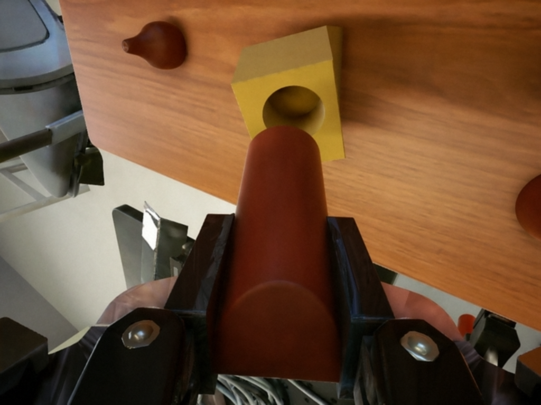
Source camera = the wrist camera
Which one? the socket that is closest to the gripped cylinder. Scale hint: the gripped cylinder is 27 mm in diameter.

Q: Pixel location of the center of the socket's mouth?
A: (293, 115)
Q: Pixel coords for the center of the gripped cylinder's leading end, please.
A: (283, 158)
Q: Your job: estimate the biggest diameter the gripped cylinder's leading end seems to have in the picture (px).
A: 73
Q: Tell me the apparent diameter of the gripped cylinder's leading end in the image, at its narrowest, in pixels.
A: 62
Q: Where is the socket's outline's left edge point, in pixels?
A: (262, 115)
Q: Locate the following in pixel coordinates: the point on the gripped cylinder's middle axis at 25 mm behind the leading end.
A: (281, 203)
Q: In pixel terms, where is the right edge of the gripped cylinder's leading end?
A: (320, 158)
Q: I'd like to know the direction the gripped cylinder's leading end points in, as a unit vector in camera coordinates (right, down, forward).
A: [0.05, -0.66, 0.75]
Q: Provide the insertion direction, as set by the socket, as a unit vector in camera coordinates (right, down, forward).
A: [0.06, -0.71, 0.70]
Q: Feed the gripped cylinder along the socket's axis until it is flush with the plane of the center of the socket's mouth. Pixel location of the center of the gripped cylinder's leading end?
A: (285, 111)
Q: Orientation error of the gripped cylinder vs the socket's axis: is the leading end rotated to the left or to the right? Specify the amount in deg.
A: 1 deg left
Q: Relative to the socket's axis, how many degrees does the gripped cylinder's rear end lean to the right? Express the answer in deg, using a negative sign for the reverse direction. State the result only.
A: 1
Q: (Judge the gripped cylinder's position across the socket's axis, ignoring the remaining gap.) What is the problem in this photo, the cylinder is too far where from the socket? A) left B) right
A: A
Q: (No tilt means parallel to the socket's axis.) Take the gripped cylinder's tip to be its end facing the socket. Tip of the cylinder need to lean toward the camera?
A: Yes
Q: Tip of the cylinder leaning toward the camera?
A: No
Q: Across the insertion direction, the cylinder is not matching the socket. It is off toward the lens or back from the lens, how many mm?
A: Toward the lens, 2 mm.
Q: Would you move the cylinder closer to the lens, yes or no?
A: No
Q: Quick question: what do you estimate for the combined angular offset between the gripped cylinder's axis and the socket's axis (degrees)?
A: 4
